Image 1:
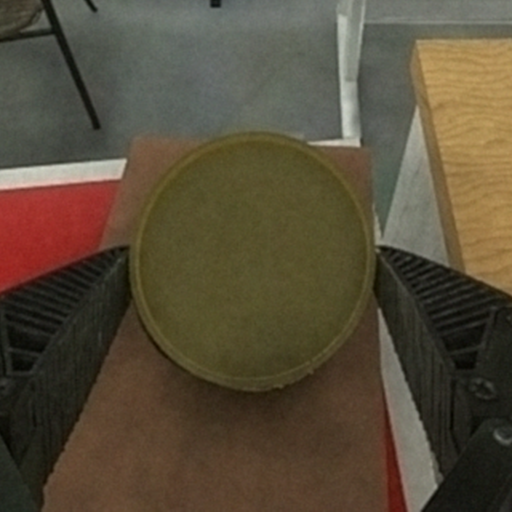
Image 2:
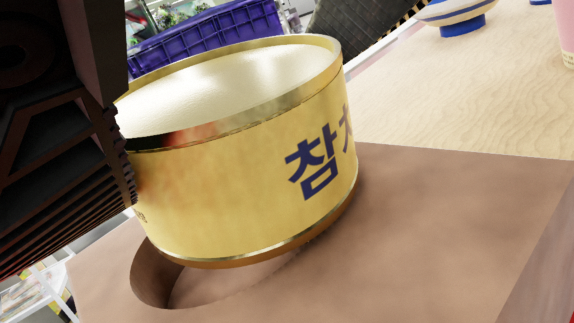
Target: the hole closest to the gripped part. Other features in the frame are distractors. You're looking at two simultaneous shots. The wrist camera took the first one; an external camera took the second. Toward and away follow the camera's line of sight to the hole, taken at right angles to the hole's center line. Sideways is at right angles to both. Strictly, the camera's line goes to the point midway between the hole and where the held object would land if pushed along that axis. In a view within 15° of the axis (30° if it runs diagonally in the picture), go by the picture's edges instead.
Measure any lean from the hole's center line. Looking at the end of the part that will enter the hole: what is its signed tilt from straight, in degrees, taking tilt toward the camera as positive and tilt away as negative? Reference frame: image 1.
-10°

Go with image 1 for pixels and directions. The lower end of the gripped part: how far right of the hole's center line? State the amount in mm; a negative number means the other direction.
+9

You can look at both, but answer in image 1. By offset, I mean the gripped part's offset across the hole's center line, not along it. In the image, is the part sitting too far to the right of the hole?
Yes

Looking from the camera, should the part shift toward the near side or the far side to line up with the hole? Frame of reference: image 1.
Far side

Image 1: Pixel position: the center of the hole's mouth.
(231, 265)

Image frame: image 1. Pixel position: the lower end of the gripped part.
(257, 270)

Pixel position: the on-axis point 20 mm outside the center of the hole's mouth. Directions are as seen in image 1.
(226, 243)

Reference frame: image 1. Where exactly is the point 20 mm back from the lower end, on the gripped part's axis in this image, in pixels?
(255, 258)

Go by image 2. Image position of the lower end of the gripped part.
(252, 183)

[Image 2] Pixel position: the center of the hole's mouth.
(231, 216)

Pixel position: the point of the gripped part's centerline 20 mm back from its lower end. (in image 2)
(234, 133)

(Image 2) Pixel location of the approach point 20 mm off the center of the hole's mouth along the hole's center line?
(205, 169)

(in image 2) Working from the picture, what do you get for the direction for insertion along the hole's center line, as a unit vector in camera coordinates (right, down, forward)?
[0.36, 0.84, 0.41]

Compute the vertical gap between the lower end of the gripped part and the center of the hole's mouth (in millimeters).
8

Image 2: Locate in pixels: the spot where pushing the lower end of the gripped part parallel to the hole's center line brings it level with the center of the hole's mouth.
(260, 200)

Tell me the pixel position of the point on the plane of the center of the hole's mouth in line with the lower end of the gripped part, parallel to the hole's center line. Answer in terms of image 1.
(258, 278)

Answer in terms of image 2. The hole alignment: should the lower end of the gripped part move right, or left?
left
